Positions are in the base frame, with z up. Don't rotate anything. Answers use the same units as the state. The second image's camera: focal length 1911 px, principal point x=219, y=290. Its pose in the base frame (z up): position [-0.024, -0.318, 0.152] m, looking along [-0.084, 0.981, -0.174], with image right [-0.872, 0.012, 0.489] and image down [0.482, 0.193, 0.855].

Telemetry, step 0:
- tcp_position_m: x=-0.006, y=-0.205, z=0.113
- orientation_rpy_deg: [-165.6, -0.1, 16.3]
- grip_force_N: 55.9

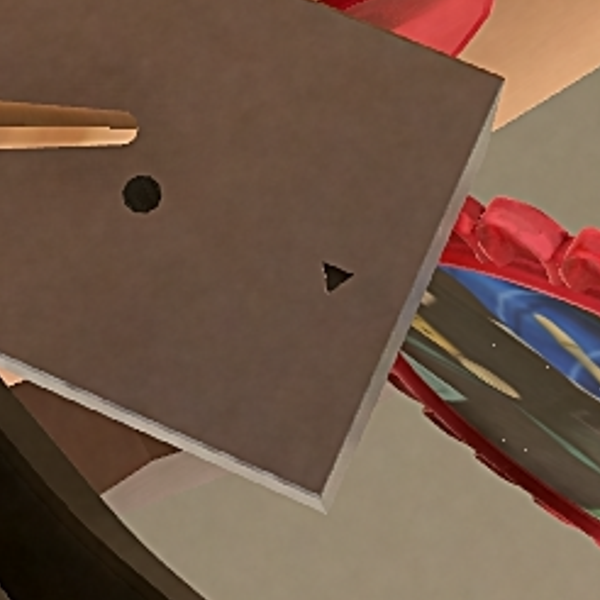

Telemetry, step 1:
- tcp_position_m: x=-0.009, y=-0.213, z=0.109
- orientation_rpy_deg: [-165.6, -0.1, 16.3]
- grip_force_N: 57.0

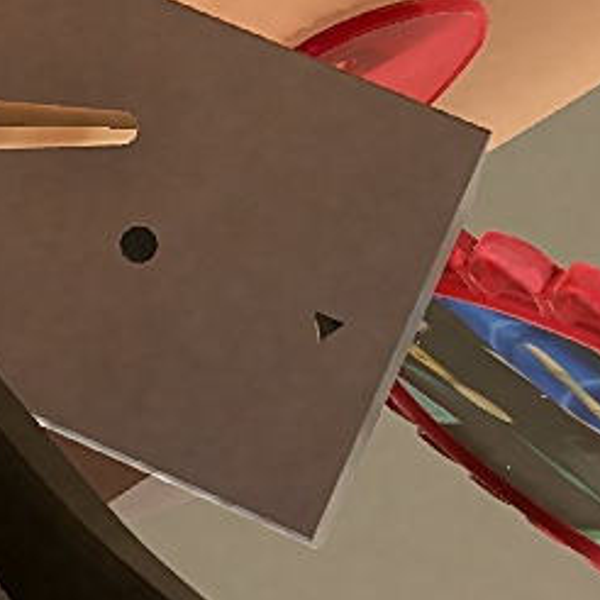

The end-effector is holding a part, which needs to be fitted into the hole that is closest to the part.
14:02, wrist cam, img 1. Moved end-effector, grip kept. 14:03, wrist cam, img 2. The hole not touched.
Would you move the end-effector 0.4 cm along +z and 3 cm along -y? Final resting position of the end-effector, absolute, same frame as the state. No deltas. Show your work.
Now at x=-0.009, y=-0.213, z=0.109
Move by x=0.000, y=-0.030, z=0.004
x: -0.009 + 0.000 = -0.009
y: -0.213 - 0.030 = -0.243
z: 0.109 + 0.004 = 0.113
Final answer: x=-0.009, y=-0.243, z=0.113

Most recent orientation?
[-165.6, -0.1, 16.3]
